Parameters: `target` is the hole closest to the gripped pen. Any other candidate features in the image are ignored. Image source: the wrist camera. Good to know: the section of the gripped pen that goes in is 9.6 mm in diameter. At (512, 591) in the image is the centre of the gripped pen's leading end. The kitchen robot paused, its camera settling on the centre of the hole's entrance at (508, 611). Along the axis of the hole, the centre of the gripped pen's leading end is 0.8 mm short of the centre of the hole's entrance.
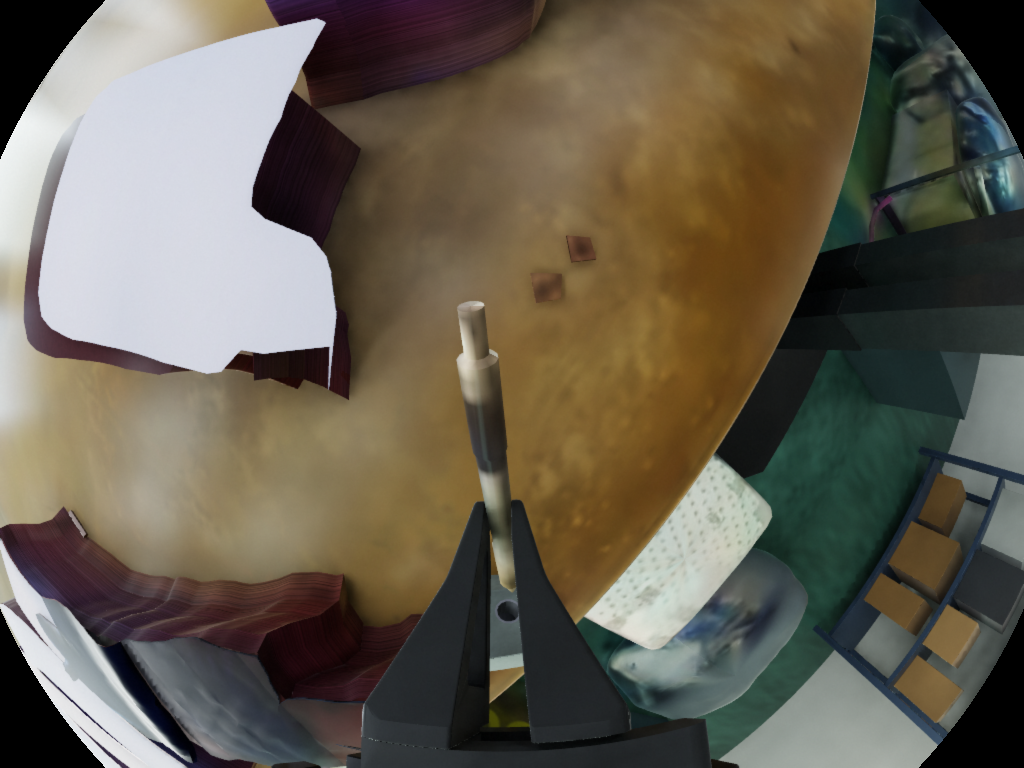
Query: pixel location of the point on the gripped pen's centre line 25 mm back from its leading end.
(508, 567)
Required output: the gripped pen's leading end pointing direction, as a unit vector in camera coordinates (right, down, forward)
[0.07, 0.82, 0.57]
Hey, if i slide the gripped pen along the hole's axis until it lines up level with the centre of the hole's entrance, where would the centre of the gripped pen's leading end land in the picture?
(512, 591)
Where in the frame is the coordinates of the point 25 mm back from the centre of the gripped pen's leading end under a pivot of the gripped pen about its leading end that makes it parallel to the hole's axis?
(516, 570)
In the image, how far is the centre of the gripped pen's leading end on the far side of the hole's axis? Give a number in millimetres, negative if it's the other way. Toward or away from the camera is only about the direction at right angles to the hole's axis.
10.1
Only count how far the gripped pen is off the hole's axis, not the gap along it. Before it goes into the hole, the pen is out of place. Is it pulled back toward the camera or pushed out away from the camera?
Pushed out
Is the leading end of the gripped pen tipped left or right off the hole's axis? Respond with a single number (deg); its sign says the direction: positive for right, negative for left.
8
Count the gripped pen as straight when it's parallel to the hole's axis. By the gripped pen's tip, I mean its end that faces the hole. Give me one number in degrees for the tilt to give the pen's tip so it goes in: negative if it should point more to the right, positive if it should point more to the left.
+8°
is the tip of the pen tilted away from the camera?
no
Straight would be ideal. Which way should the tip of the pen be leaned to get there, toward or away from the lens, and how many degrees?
Away from the lens, 2°
